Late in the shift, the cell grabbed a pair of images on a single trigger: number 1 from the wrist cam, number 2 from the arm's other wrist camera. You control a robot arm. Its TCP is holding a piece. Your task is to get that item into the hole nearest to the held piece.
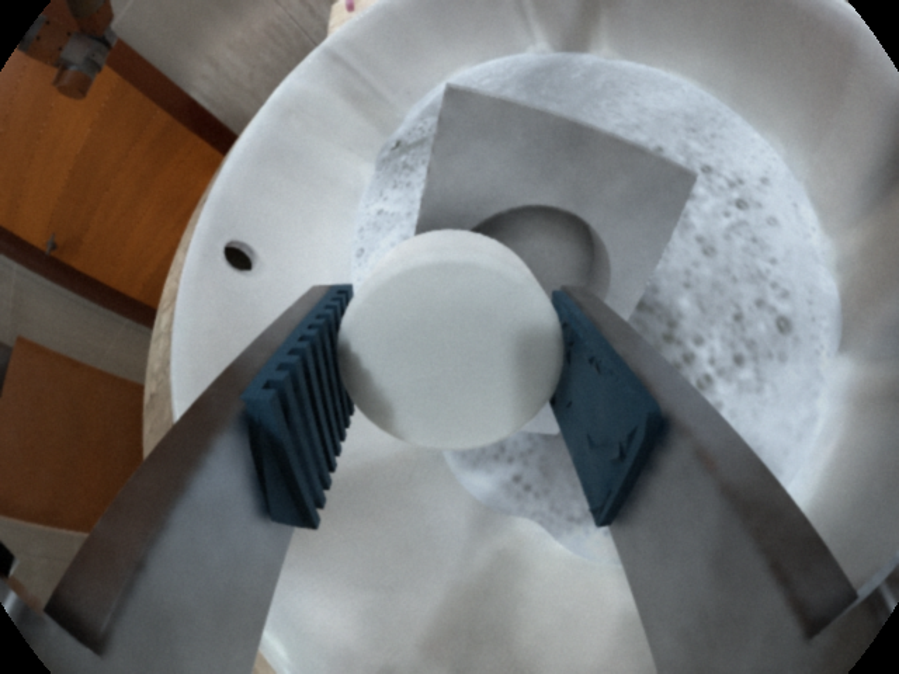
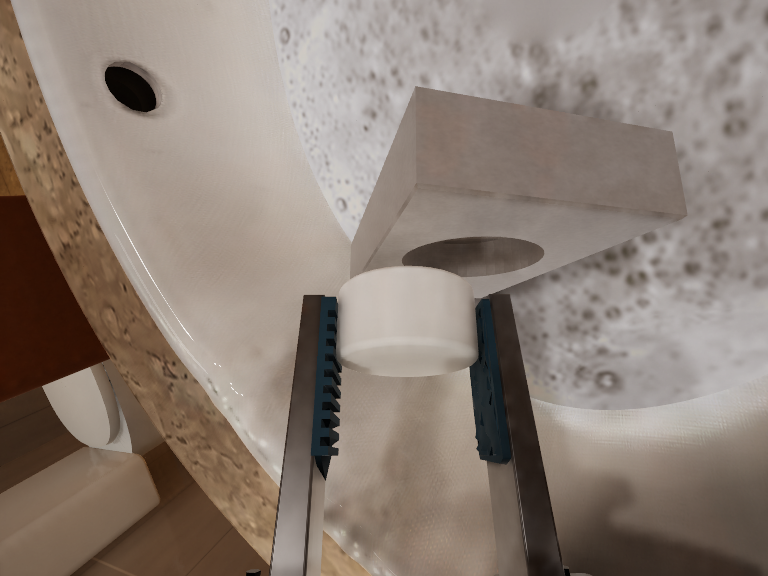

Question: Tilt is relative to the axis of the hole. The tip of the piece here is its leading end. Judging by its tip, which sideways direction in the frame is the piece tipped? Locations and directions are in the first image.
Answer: Left

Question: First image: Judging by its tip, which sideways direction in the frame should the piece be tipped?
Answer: Right

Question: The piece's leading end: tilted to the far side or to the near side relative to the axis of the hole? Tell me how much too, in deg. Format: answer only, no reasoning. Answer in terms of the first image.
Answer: far side, 12°

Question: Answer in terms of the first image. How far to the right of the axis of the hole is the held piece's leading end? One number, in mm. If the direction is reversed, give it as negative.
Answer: -19.8
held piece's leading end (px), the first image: (450,321)
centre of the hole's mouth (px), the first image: (531,286)
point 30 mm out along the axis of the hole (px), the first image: (560,370)
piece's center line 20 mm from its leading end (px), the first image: (450,366)
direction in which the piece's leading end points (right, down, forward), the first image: [0.00, -0.43, 0.90]
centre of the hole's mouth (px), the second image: (470,260)
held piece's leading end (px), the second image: (405,296)
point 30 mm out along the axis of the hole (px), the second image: (474,360)
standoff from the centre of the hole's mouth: 10.7 mm
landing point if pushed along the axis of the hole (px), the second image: (405,262)
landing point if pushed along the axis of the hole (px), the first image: (450,295)

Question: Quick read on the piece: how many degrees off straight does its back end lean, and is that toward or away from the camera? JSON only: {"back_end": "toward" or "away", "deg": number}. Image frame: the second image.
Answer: {"back_end": "toward", "deg": 13}

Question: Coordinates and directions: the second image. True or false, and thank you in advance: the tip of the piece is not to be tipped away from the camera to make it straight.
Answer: True
